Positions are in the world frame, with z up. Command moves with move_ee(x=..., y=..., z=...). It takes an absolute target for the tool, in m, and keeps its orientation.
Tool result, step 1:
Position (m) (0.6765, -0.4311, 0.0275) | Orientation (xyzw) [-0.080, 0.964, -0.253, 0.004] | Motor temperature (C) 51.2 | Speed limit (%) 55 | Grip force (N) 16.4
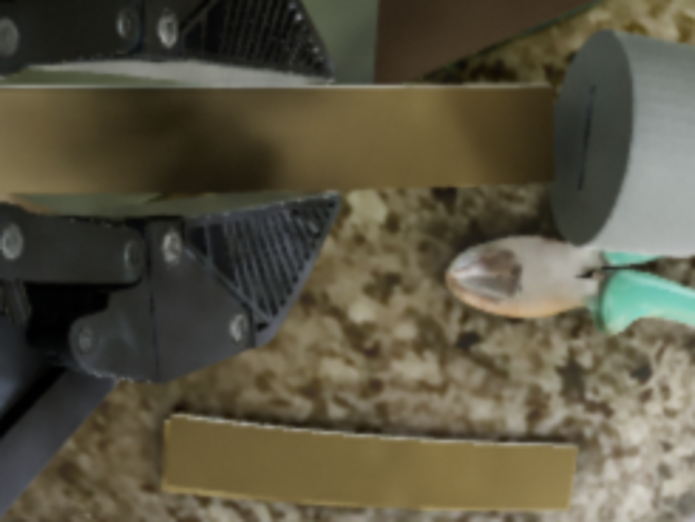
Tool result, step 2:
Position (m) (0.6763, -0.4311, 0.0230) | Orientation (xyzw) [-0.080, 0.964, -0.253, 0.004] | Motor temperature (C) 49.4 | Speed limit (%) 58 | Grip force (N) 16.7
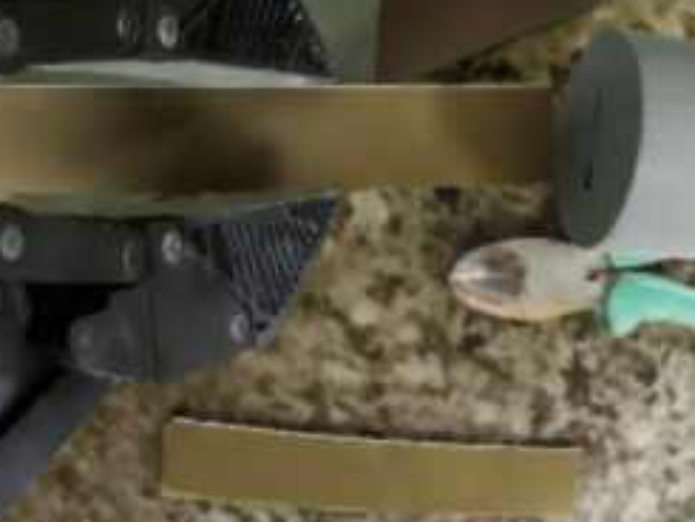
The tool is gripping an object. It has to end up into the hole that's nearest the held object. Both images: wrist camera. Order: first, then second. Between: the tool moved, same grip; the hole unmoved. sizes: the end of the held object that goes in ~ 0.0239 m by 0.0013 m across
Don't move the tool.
move_ee(x=0.6763, y=-0.4311, z=0.0230)

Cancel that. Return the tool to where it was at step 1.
move_ee(x=0.6765, y=-0.4311, z=0.0275)
